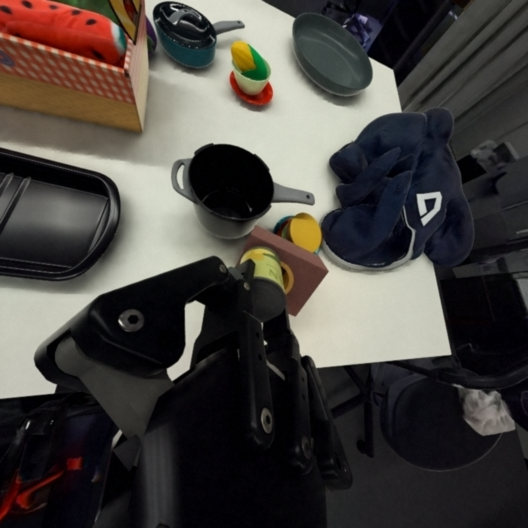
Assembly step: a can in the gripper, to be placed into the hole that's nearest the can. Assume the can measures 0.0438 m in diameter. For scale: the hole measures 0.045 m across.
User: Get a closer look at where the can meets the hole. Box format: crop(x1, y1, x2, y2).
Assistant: crop(190, 190, 330, 330)
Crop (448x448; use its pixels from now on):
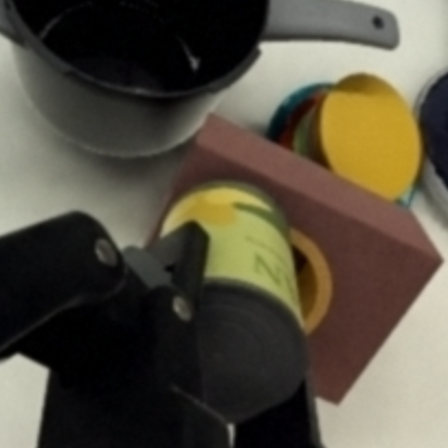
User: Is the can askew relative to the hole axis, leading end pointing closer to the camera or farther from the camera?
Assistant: closer
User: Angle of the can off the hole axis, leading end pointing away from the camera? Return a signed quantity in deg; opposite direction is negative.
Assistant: -3
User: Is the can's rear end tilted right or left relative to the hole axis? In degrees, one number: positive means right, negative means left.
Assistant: +2
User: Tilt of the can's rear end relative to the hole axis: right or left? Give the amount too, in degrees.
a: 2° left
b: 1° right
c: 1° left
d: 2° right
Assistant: d
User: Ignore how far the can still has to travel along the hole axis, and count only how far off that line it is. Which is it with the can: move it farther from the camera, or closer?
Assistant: Move it farther from the camera, 21 mm.
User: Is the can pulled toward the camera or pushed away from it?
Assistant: pulled
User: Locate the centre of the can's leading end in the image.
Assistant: (225, 240)
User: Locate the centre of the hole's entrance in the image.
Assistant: (255, 289)
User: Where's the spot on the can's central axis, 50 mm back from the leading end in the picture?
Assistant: (219, 331)
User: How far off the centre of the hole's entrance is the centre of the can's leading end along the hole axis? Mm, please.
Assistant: 5 mm
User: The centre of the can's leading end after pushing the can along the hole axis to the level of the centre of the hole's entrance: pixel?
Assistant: (226, 234)
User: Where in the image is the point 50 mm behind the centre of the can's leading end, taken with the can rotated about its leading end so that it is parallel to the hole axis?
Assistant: (212, 322)
